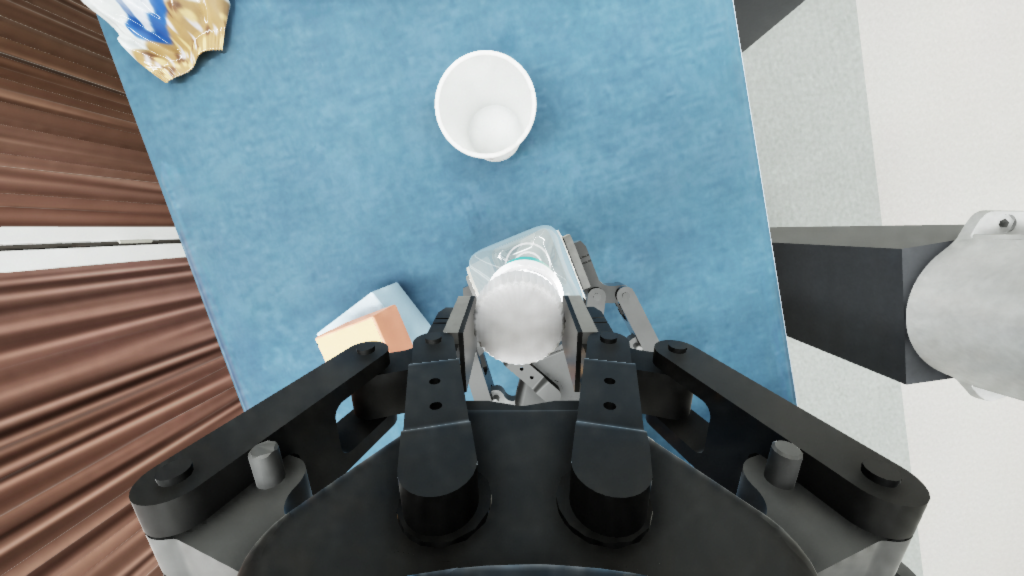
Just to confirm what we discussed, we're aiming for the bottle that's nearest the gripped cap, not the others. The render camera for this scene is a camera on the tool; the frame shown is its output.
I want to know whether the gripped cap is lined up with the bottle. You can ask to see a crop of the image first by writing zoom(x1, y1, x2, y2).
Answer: zoom(430, 250, 580, 400)
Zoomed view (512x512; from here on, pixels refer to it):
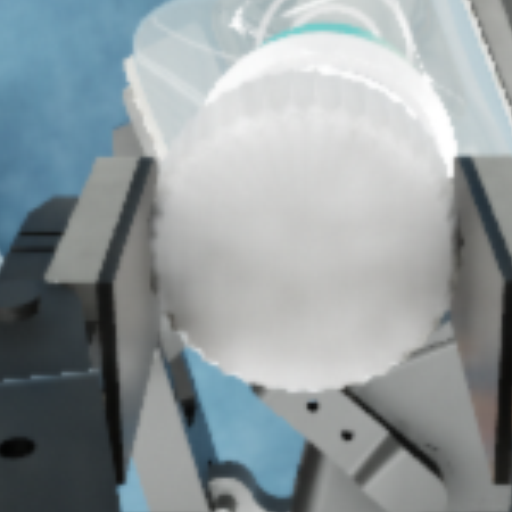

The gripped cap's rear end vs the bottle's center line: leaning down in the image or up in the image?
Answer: down

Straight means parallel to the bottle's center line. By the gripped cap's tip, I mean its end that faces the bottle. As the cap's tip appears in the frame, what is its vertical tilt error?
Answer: Tip tilted up

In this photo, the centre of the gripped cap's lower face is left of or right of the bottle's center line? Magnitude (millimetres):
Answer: left, 1.9 mm

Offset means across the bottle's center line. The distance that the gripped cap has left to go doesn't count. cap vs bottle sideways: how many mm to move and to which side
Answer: 1.9 mm, right

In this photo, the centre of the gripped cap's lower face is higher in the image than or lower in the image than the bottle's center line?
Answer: lower
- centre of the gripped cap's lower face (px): x=303, y=209
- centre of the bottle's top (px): x=320, y=186
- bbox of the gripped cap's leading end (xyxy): [155, 66, 453, 341]
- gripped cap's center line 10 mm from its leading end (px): x=303, y=244
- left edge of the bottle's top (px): x=201, y=185
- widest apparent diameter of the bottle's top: 237 px
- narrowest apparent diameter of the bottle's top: 230 px
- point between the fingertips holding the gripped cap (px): x=305, y=250
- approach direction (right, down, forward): [0.04, -0.15, 0.99]
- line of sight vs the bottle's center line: 11°
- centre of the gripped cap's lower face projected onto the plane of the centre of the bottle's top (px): x=305, y=198
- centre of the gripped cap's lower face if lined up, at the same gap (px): x=319, y=197
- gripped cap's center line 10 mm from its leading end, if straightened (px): x=301, y=227
